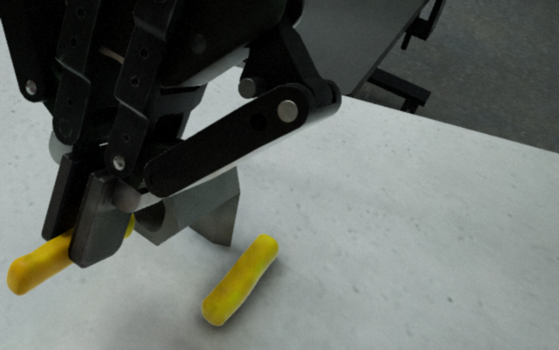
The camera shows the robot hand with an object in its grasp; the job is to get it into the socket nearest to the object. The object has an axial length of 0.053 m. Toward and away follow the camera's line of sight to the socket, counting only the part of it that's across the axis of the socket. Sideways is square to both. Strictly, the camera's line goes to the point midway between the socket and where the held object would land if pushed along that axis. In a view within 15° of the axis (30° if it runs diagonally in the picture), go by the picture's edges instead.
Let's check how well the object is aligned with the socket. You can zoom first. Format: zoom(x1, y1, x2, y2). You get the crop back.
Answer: zoom(20, 100, 220, 300)
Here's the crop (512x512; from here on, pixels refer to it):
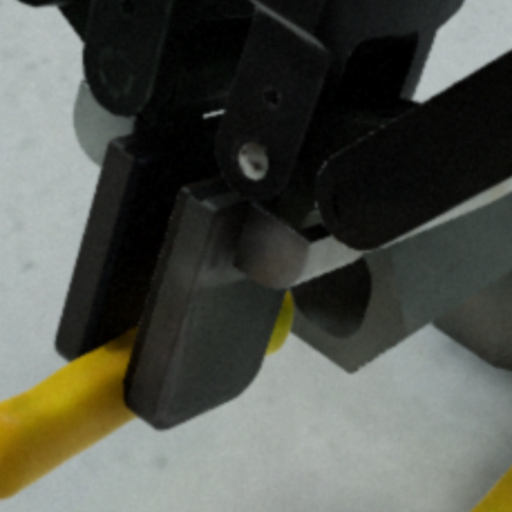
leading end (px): [274, 305]
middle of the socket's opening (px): [330, 282]
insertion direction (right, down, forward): [0.47, -0.32, 0.82]
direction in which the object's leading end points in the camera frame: [0.48, -0.31, 0.82]
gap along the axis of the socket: 4 mm
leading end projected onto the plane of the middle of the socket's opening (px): [291, 296]
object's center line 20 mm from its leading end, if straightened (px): [179, 358]
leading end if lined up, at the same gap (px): [313, 292]
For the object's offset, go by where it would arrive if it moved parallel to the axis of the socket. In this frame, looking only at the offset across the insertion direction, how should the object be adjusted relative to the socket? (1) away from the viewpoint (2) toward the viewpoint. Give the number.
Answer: 2
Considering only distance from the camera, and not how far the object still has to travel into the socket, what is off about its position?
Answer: It is too far from the camera
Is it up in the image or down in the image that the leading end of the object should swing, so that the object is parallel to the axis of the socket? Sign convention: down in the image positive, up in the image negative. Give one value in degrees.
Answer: -1
